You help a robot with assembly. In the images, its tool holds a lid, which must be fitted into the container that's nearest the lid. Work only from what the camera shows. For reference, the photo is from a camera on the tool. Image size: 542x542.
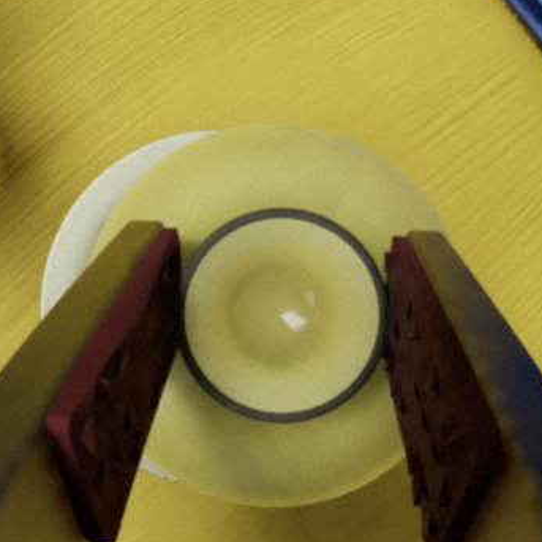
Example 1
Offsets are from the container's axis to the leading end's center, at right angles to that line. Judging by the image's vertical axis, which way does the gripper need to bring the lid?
Up
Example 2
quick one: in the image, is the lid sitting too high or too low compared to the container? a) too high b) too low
b
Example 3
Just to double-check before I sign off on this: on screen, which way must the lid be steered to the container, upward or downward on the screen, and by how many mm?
Upward, 2.1 mm
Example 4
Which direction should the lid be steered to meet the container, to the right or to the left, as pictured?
It should be steered to the left.
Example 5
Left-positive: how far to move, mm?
14.9 mm
